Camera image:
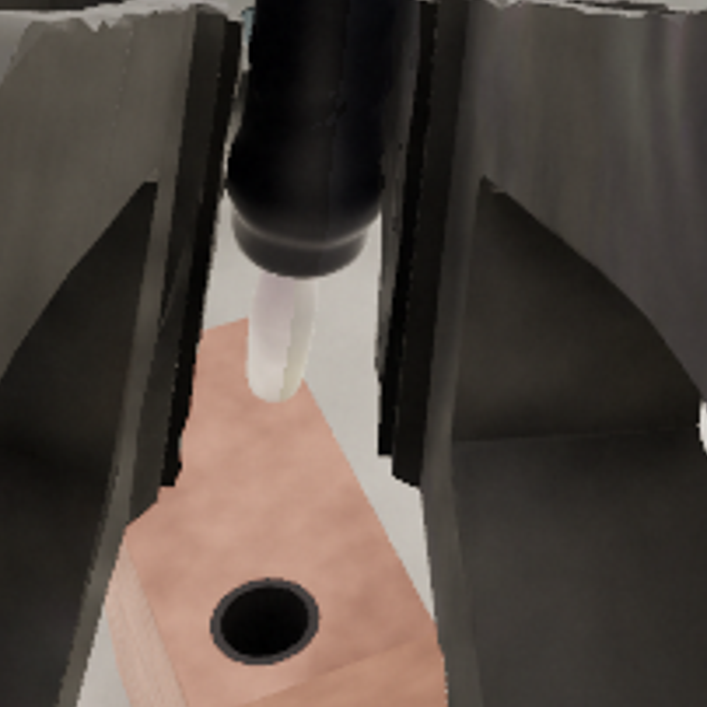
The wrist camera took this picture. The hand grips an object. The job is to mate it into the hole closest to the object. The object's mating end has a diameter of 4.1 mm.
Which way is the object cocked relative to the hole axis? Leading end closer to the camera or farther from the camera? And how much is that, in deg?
farther, 10.0°
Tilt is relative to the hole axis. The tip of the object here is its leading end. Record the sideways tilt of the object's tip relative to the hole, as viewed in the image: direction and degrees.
Left, 7.9°
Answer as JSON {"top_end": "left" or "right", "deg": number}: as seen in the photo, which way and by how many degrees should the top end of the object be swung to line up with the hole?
{"top_end": "left", "deg": 7.9}
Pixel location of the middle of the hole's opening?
(265, 620)
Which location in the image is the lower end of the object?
(273, 386)
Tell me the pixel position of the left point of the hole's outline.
(219, 628)
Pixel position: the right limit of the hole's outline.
(309, 613)
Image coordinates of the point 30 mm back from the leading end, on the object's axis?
(310, 36)
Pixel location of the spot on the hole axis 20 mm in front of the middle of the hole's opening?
(236, 406)
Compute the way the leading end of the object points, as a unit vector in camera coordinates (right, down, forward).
[-0.15, 0.76, 0.64]
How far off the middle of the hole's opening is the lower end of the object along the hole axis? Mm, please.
21 mm
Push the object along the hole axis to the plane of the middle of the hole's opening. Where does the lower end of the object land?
(301, 616)
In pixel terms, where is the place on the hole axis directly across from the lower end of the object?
(234, 391)
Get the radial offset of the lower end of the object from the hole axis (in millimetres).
3 mm
